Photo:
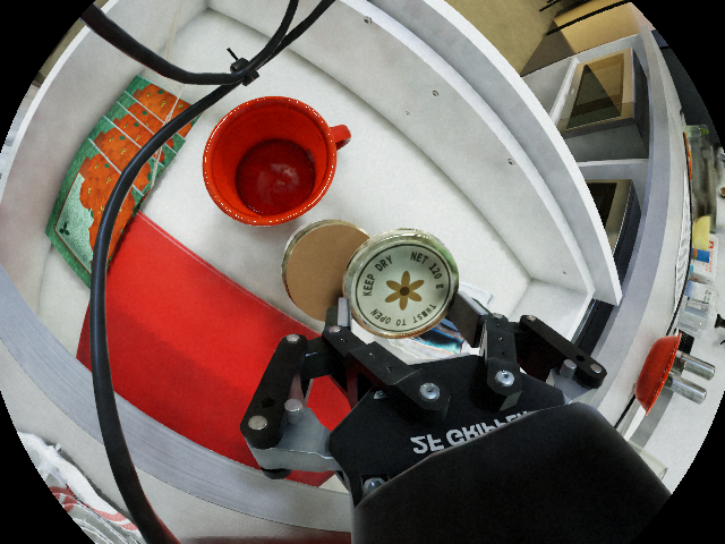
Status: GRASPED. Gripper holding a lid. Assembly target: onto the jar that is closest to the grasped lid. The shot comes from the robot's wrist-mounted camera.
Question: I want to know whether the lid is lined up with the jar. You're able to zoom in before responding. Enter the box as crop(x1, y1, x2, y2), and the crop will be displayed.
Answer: crop(190, 80, 510, 400)
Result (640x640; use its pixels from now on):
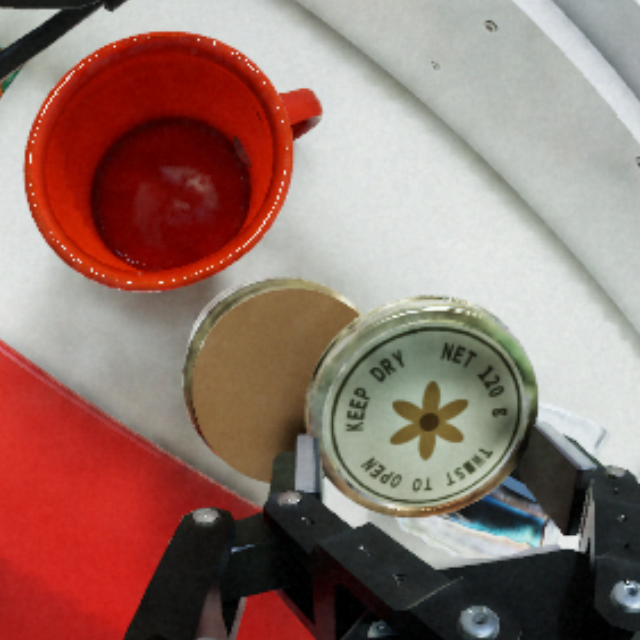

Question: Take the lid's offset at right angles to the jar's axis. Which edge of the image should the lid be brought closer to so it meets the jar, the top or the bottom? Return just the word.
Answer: top

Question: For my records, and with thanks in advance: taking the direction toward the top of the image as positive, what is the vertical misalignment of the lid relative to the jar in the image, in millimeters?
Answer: -4.1 mm

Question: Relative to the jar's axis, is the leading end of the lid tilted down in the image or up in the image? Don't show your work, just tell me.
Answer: Up

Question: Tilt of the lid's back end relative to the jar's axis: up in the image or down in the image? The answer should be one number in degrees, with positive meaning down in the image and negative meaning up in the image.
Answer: +11.0

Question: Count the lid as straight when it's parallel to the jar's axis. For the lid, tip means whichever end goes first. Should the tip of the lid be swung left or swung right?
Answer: It should be swung left.

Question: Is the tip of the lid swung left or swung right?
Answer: It's swung right.
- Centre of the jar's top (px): (293, 390)
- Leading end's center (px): (423, 410)
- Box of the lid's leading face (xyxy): [304, 294, 532, 507]
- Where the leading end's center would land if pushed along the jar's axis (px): (399, 396)
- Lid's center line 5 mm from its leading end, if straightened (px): (430, 414)
